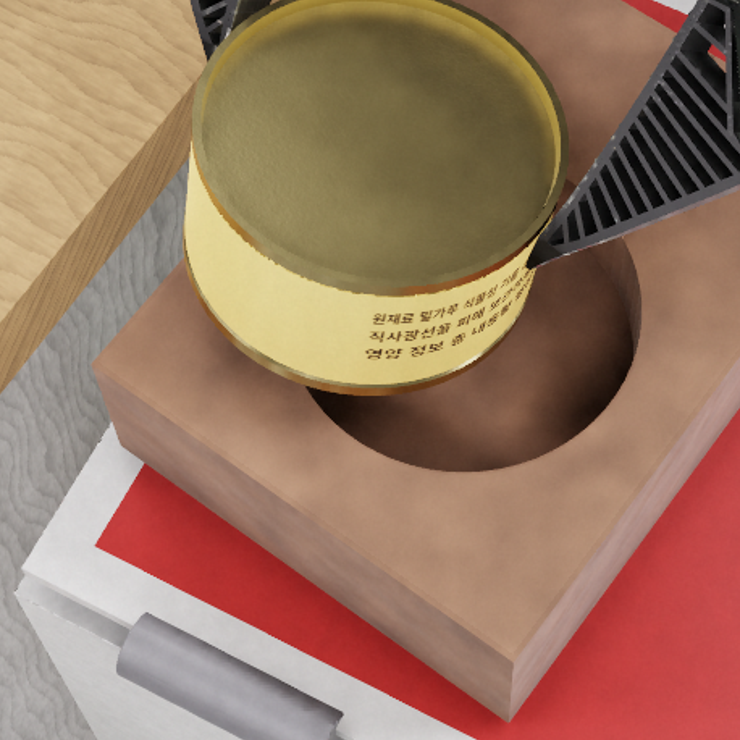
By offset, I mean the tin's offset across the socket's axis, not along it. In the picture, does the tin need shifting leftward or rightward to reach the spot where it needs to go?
It needs shifting rightward.
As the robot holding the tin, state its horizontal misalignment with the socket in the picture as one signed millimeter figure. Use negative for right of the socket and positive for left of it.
+21.2 mm
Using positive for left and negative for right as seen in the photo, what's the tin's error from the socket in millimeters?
+21.2 mm
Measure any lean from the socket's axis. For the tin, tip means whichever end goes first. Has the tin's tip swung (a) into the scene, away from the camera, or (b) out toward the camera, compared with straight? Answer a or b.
b
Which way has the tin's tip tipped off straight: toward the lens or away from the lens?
Toward the lens, by 7°.
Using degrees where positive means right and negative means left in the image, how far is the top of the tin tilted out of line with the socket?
9°
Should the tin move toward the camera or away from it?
toward
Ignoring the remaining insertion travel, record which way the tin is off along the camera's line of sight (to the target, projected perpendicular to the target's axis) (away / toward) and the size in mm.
Away, 11.3 mm
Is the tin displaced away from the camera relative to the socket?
Yes
